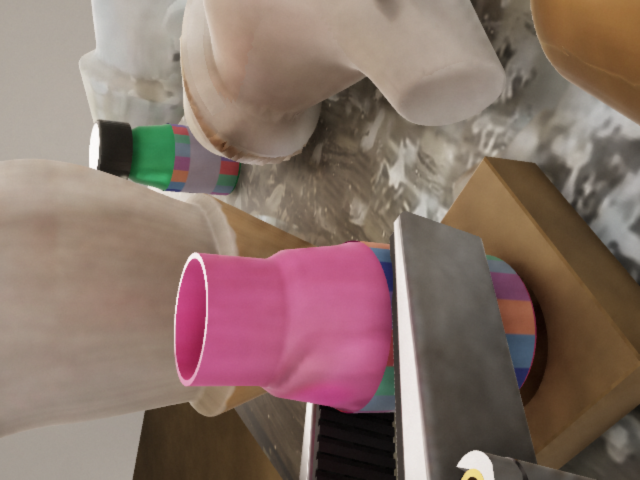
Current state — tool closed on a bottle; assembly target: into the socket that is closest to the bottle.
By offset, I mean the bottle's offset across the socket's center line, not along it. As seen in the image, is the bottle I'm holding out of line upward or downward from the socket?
upward
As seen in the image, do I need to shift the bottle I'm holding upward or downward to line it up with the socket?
downward
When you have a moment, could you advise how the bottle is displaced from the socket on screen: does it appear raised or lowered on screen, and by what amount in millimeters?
Raised, 1.8 mm
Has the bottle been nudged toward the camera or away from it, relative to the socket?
Toward it
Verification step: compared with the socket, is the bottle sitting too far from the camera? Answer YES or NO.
NO
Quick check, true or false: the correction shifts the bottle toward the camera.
False
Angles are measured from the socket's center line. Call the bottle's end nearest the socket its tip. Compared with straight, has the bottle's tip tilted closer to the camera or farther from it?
Closer to the camera.
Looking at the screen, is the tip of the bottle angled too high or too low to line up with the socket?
Too low
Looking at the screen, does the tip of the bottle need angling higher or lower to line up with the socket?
Higher
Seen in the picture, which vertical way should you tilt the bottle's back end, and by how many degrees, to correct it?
Down, 4.1°
